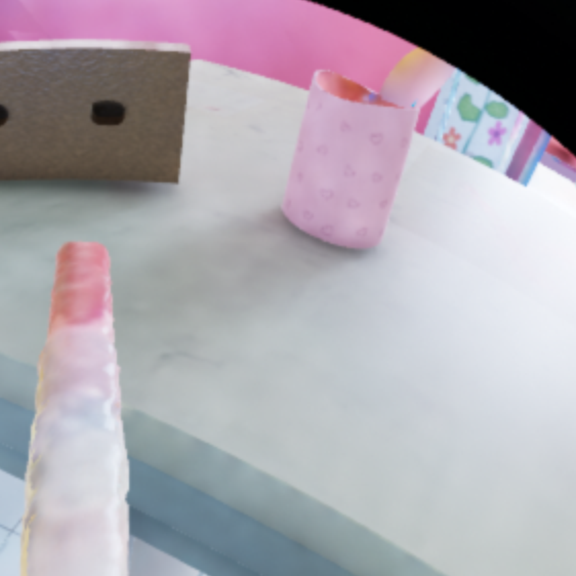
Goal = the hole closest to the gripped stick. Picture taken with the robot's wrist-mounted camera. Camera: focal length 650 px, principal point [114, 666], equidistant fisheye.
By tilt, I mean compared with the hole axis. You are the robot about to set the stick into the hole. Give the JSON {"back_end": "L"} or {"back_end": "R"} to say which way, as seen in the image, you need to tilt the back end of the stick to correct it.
{"back_end": "L"}
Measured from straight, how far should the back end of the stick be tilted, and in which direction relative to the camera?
6.7°, away from the camera
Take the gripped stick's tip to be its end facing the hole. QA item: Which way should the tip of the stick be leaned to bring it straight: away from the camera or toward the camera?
The tip should be leaned 6.7° toward the camera.
